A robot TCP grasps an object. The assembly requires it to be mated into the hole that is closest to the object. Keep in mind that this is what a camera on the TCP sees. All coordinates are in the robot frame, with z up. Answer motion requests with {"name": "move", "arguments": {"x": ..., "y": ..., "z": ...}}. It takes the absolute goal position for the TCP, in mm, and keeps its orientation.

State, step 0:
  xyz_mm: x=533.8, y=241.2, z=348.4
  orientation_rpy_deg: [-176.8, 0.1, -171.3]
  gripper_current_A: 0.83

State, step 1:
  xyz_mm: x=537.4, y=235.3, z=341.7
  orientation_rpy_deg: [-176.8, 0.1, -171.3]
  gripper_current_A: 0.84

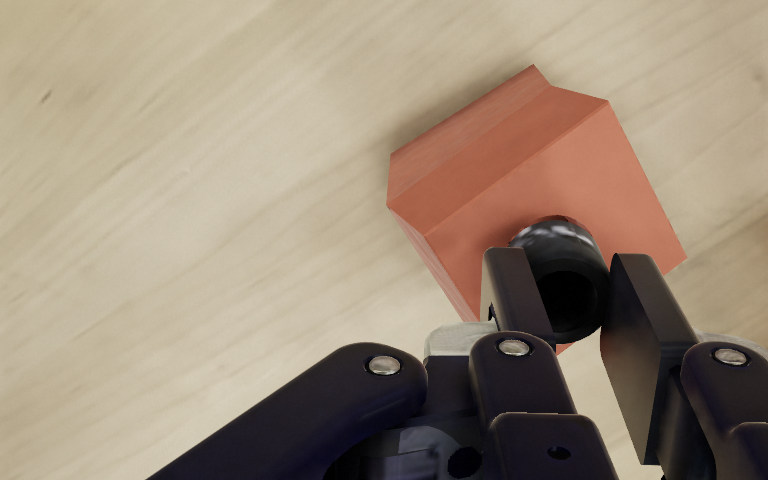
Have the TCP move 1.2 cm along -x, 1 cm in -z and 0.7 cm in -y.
{"name": "move", "arguments": {"x": 525.4, "y": 228.3, "z": 331.7}}

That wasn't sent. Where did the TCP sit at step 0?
x=533.8, y=241.2, z=348.4
